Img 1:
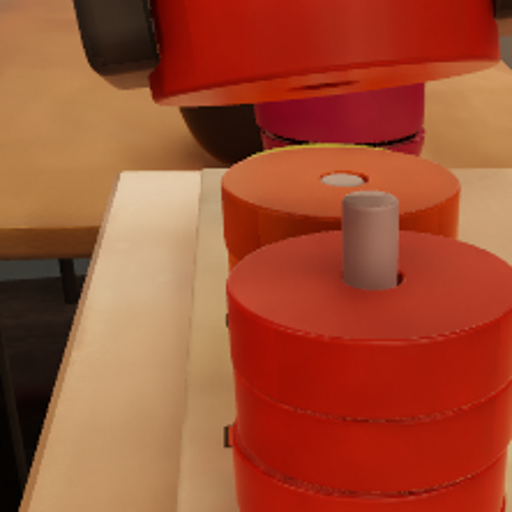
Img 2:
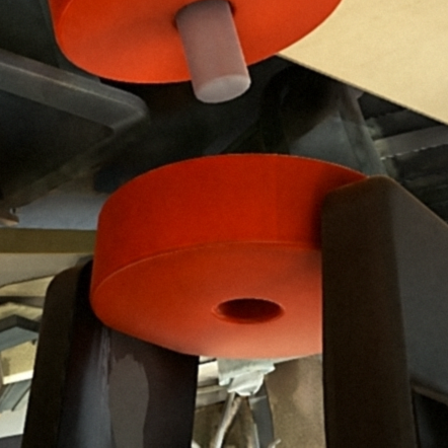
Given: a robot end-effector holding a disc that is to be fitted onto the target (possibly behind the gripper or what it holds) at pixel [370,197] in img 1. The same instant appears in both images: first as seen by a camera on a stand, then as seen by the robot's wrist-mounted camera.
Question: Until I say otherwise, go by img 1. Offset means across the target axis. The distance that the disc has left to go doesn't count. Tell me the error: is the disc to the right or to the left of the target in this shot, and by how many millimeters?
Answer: To the left, 5 millimeters

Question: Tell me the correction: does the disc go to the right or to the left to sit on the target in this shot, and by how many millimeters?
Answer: To the right, 5 millimeters

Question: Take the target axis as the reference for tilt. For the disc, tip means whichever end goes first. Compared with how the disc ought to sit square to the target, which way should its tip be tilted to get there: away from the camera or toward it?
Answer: Away from the camera

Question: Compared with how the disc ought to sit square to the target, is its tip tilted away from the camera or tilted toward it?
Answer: Toward it

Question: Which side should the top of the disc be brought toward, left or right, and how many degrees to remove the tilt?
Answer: Right, 8°

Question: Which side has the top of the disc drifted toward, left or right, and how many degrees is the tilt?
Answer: Left, 8°

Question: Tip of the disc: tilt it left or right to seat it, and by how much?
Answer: Left by 8°

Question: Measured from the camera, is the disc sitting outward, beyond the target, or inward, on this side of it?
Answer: Inward

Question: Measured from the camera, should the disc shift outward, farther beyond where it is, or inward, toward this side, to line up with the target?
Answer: Outward

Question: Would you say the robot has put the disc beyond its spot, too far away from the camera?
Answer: No
